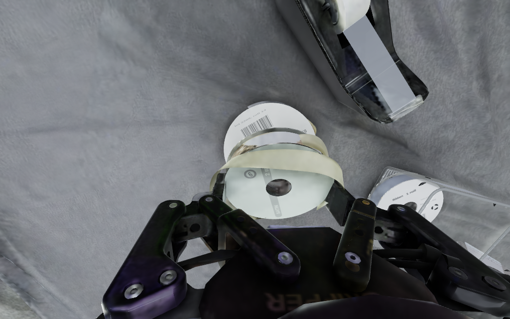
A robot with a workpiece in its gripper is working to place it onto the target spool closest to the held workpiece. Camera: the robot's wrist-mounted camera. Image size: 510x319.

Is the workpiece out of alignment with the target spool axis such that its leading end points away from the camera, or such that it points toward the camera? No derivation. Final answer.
Toward
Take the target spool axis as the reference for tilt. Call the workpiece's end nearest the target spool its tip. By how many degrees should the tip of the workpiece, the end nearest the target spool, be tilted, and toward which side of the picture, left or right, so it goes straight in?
7° to the left
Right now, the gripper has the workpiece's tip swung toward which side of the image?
Right
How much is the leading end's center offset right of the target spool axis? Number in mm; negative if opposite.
-1
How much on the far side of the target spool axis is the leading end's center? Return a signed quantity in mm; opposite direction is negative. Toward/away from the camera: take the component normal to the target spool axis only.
0
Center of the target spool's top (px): (270, 151)
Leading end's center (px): (275, 170)
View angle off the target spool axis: 20°
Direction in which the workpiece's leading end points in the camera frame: [-0.03, -0.64, 0.77]
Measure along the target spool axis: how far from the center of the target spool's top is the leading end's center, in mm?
Can't tell exactly at this size: roughly 33 to 55 mm. A closer look would help.
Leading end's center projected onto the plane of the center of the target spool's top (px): (269, 152)
